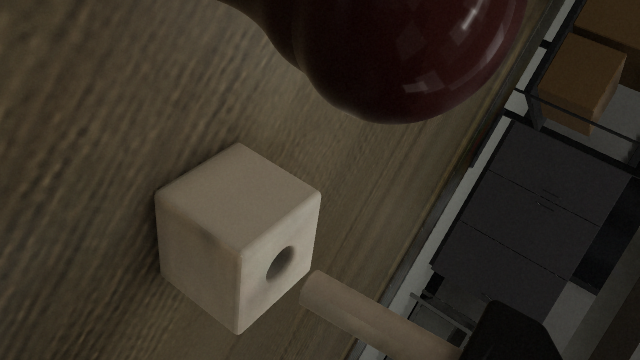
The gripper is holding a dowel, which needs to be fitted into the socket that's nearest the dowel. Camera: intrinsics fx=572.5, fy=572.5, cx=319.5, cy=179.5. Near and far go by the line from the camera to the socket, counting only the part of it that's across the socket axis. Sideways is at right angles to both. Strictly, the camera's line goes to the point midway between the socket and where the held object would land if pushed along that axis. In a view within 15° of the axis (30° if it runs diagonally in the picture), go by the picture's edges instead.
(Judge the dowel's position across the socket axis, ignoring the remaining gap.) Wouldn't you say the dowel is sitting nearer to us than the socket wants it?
Yes

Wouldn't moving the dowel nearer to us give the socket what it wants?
No

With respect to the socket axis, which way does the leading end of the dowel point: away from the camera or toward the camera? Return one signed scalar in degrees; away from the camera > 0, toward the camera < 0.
-3

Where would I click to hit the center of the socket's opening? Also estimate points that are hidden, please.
(281, 265)

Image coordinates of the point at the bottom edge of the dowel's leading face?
(298, 303)

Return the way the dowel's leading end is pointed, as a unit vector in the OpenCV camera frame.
[-0.84, -0.42, 0.34]

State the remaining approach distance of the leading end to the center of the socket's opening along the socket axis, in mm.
9.8 mm

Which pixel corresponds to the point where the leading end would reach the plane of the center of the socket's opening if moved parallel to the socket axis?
(276, 263)

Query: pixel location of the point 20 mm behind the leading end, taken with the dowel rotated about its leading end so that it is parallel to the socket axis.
(379, 336)
